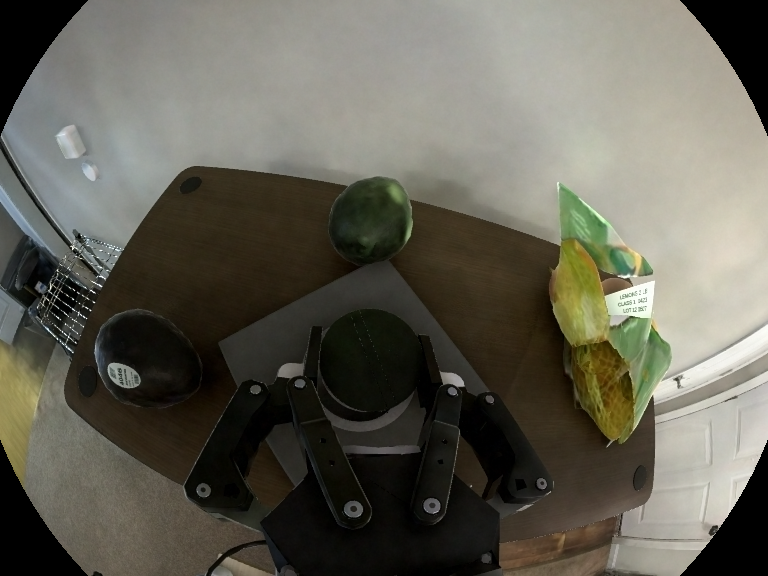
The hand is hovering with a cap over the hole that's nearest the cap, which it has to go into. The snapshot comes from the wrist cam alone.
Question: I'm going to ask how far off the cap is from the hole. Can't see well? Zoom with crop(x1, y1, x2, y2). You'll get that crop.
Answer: crop(260, 270, 460, 470)
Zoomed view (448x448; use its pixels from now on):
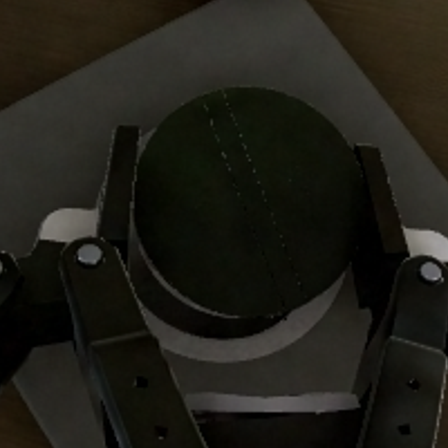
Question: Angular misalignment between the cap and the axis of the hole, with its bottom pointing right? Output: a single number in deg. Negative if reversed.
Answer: -3
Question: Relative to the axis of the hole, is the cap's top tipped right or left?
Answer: Right
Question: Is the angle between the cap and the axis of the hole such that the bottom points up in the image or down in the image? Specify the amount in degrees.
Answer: 4 degrees up
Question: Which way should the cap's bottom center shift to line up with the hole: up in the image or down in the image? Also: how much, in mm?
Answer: 4 mm down
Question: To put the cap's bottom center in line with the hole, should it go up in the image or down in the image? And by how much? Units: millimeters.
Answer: 4 mm down
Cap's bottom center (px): [239, 213]
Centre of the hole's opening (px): [222, 232]
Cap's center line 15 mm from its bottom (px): [248, 203]
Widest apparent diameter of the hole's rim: 215 px
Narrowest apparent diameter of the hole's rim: 206 px
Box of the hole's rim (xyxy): [114, 131, 328, 339]
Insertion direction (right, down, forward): [-0.14, 0.48, 0.87]
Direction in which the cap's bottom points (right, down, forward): [-0.19, 0.42, 0.89]
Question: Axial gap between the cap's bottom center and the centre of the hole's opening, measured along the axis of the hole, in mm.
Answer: Hard to tell when looking along the axis: about 0 to 13 mm. A look from the side would settle it.
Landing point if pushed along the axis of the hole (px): [237, 217]
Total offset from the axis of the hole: 6 mm
